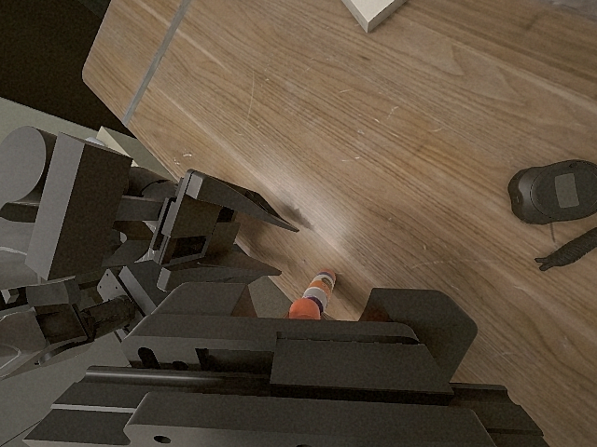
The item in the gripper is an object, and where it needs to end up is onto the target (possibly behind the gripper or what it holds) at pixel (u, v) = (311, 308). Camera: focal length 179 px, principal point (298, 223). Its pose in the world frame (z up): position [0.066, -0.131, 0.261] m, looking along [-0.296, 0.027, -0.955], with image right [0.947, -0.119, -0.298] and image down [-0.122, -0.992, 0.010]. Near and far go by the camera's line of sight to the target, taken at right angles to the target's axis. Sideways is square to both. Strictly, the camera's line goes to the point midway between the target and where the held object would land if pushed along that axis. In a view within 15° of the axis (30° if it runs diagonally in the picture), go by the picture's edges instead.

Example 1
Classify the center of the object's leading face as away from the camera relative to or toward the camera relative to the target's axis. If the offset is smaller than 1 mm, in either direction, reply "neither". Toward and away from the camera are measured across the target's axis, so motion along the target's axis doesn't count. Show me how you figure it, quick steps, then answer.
Leading end at (304, 312), target at (311, 308)
Gap along the axis ≈ 9.0 mm
Pushed straight on, it lands at (307, 307)
Its miss has a component of 2.0 px away from the camera
Scale that way ≈ 0.98 px/mm
Offset = 2.0 / 0.98 = 2.0 mm
Final answer: Away

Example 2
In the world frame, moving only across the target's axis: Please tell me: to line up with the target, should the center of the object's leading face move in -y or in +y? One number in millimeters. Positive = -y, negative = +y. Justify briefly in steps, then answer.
Move right ≈ 3.5 mm, along [0.83, -0.55, 0.00]
Move away from the camera ≈ -2.0 mm, along [-0.55, -0.83, 0.00]
y: 3.5 × -0.55 + -2.0 × -0.83 = -0.3 mm
Final answer: 0.3

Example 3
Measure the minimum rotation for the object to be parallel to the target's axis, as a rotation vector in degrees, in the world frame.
[-6, -15, 0]

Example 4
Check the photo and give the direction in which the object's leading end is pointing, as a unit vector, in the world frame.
[-0.25, 0.11, -0.96]

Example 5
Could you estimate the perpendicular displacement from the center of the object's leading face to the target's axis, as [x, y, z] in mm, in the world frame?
[4.0, -0.2, 0.0]

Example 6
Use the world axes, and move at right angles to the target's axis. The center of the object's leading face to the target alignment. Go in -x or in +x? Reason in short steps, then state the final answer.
Move right ≈ 3.5 mm, along [0.83, -0.55, 0.00]
Move away from the camera ≈ -2.0 mm, along [-0.55, -0.83, 0.00]
x: 3.5 × 0.83 + -2.0 × -0.55 = 4.0 mm
Final answer: +x

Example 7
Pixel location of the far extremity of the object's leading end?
(298, 325)

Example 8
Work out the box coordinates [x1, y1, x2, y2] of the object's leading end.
[289, 297, 319, 326]

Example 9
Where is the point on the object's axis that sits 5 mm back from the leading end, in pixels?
(304, 315)

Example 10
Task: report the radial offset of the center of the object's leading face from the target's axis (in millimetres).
4.0 mm
